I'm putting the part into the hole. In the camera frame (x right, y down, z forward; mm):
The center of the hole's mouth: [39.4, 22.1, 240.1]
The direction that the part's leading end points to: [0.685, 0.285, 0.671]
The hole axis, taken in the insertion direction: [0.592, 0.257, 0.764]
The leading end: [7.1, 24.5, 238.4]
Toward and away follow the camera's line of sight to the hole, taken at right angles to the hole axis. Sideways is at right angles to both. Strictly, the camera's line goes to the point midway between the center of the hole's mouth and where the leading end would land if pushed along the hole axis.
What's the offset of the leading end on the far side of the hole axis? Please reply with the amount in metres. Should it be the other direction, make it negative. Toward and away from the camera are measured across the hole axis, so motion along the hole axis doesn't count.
0.0221
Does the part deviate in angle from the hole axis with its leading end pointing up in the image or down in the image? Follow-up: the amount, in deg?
0°
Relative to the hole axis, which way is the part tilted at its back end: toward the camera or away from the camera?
Away
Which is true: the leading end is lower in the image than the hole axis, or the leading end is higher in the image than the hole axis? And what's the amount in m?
Lower, 0.0131 m
